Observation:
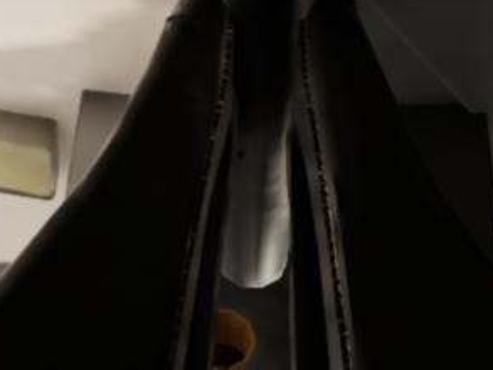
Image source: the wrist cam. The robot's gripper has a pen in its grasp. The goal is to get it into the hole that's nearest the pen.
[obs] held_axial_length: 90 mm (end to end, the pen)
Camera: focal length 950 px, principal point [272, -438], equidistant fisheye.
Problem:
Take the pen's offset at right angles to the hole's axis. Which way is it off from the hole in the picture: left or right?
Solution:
Right
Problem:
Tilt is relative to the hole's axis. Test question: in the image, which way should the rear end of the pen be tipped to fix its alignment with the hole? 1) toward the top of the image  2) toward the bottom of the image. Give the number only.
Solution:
2
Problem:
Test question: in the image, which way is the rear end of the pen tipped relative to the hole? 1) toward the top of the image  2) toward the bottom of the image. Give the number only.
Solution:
1
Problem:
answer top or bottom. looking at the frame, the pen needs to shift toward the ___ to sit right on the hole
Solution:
bottom
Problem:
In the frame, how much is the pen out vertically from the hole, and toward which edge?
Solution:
5.0 mm, toward the top edge
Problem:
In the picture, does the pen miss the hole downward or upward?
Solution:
It misses upward in the picture.
